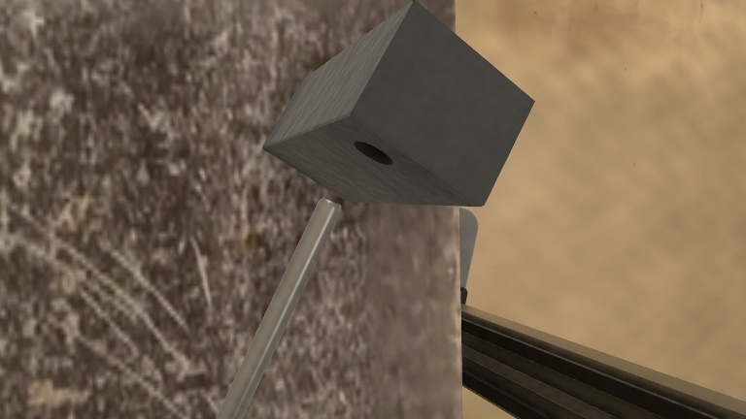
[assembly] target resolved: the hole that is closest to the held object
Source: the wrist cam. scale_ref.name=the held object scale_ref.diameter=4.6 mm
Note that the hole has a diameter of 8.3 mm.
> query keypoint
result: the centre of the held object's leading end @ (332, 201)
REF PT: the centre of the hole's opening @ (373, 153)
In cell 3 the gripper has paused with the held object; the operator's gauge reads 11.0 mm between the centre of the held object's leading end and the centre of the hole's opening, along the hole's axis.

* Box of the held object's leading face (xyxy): [321, 195, 343, 206]
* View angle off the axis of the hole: 74°
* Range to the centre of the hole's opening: 9.6 cm
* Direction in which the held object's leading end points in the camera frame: [0.43, -0.90, -0.05]
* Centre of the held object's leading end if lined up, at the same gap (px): (345, 205)
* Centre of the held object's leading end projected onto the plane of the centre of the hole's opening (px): (360, 150)

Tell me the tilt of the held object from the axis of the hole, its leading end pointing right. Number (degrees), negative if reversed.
-3

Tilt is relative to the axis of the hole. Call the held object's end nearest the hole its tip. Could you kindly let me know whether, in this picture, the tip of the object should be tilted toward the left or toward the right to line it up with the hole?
The tip should be tilted toward the right.

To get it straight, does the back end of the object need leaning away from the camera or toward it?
Toward the camera

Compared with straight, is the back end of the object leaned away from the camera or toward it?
Away from the camera

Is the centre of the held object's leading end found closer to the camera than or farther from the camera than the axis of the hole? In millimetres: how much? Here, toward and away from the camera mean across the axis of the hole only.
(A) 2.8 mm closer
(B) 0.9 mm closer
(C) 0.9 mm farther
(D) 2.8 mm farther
D

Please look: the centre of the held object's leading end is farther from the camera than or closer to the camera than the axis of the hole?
Farther
